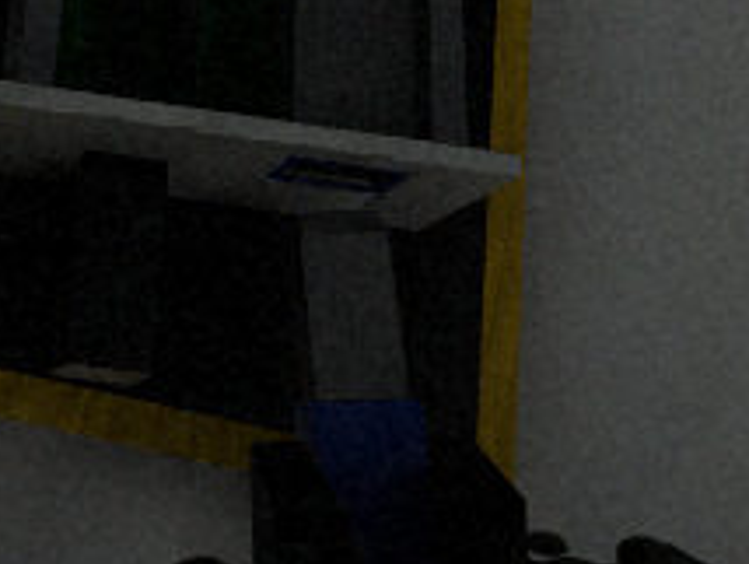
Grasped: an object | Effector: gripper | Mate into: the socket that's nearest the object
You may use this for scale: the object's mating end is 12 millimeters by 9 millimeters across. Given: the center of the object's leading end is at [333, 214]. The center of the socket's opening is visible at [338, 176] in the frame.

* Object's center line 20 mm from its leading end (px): [352, 375]
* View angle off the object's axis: 83 degrees
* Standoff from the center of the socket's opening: 0.6 cm
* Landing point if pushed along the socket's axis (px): [333, 170]
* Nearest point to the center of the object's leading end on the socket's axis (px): [338, 220]
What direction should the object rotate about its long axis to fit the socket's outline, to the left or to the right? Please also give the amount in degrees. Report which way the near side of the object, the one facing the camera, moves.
5 degrees right
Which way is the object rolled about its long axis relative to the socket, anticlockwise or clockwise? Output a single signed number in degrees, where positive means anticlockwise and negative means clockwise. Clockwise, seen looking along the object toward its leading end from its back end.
5
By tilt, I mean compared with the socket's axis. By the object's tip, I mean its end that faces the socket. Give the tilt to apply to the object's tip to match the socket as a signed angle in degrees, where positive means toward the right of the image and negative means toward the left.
+7°
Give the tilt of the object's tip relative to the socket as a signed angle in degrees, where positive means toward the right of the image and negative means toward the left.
-7°
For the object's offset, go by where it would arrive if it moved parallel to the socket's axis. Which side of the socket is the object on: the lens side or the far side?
the lens side
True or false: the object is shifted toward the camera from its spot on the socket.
True
